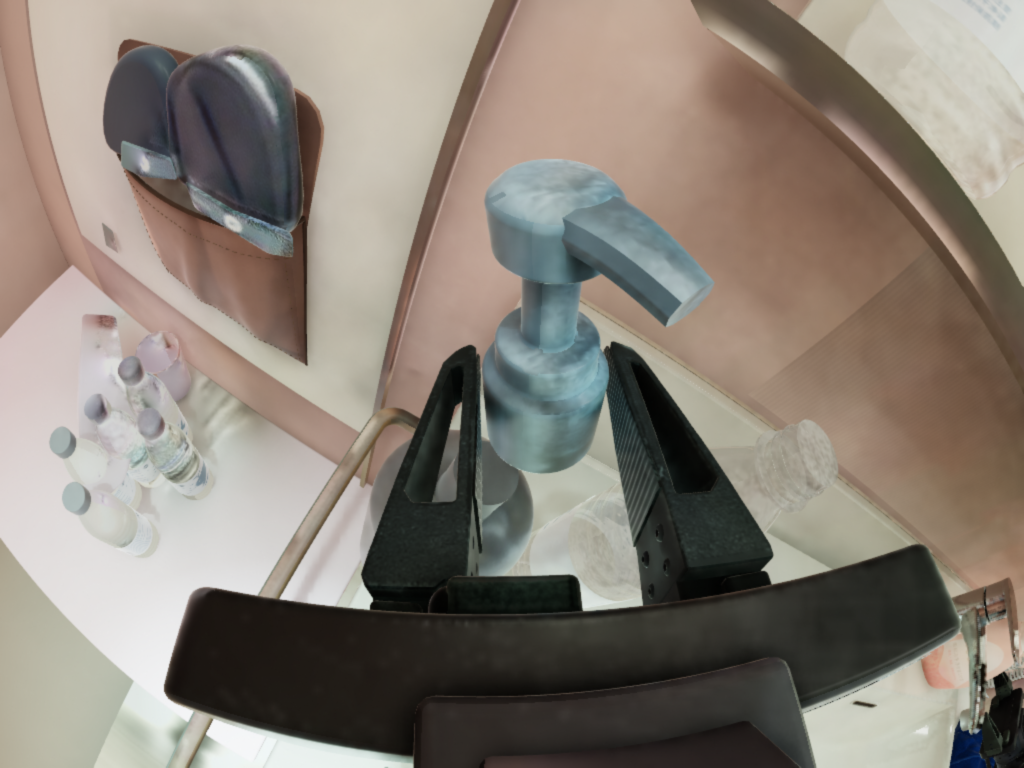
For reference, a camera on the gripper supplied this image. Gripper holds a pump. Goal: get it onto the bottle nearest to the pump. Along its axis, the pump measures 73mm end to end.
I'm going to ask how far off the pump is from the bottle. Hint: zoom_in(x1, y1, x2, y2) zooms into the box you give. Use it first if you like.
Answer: zoom_in(410, 150, 880, 620)
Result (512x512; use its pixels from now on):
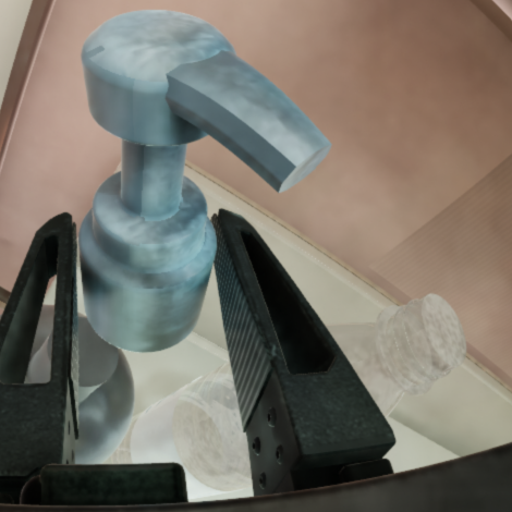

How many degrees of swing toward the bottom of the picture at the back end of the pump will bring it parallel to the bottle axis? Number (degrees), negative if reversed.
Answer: 7

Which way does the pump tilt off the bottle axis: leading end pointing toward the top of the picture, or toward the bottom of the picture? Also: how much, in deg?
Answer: 7° down

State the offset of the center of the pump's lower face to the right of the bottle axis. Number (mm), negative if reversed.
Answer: 4

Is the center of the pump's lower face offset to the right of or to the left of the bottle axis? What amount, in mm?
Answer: 4 mm right

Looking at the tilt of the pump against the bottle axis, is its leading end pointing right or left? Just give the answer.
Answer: right

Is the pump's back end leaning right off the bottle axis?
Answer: no
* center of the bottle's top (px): (83, 351)
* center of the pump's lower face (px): (142, 302)
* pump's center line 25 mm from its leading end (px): (147, 236)
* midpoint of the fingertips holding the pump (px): (146, 232)
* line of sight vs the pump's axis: 34°
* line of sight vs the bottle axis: 27°
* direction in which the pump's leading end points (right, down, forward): [0.01, 0.63, 0.77]
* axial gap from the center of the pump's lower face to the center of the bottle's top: 39 mm
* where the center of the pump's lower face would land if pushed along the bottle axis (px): (94, 353)
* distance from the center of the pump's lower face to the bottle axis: 4 mm
